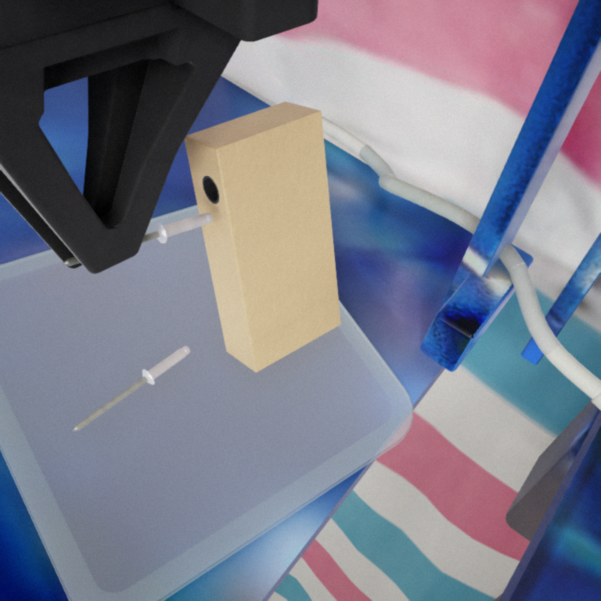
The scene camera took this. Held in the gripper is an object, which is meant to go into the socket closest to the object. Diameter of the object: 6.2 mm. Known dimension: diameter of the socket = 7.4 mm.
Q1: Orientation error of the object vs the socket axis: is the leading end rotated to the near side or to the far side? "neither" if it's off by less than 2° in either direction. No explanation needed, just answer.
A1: Far side
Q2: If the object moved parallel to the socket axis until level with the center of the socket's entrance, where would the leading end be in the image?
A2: (220,213)
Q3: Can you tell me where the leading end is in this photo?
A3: (211,216)
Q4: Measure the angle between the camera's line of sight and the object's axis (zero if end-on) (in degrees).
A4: 60°
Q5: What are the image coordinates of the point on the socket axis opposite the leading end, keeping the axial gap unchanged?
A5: (201,193)
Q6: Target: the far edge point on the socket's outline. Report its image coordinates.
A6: (205,192)
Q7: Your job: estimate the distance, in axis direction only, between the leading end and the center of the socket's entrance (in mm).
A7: 3.2 mm
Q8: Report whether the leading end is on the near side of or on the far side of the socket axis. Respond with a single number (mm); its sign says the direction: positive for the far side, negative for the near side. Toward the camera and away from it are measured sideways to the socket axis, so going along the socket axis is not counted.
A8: -0.2
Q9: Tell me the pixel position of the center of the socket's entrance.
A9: (210,189)
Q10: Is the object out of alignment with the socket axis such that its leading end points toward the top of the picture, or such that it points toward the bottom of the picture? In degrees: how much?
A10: Down, 5°
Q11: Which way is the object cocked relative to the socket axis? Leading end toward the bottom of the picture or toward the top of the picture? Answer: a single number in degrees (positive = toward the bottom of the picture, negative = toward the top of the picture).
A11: 5
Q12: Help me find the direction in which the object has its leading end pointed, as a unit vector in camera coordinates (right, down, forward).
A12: [0.76, -0.33, 0.56]
